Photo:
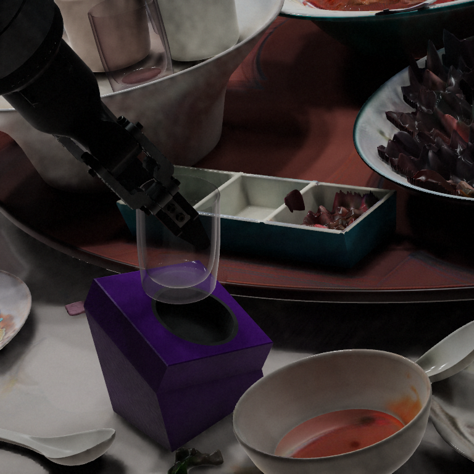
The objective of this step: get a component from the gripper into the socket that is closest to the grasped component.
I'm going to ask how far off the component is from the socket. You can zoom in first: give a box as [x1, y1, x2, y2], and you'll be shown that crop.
[60, 200, 260, 400]
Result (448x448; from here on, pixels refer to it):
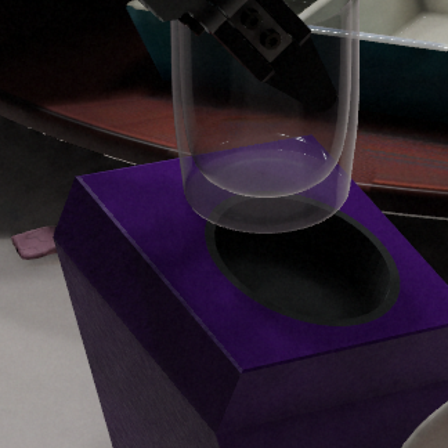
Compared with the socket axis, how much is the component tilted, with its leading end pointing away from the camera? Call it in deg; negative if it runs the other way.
-1
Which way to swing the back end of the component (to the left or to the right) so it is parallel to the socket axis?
right
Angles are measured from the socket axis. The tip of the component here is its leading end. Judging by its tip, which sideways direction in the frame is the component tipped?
Right
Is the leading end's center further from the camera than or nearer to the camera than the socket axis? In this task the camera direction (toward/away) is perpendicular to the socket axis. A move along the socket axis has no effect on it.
further
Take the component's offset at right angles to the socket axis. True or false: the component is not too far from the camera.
False
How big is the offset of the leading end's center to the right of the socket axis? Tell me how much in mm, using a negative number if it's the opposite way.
-17.3
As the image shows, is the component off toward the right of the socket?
No
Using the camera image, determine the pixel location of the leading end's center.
(266, 191)
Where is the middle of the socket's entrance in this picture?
(303, 257)
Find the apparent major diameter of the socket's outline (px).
186
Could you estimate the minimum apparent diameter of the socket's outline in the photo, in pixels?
107
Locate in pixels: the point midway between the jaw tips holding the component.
(282, 63)
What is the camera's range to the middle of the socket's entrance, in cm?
117.2 cm
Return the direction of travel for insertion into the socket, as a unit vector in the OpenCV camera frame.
[-0.33, 0.78, 0.54]
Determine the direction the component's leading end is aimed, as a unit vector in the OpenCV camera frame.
[-0.01, 0.86, 0.50]
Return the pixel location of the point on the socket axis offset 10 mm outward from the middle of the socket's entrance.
(313, 231)
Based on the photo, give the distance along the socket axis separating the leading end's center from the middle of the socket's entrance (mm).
7.9
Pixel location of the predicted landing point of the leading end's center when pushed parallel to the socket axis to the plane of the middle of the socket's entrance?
(258, 211)
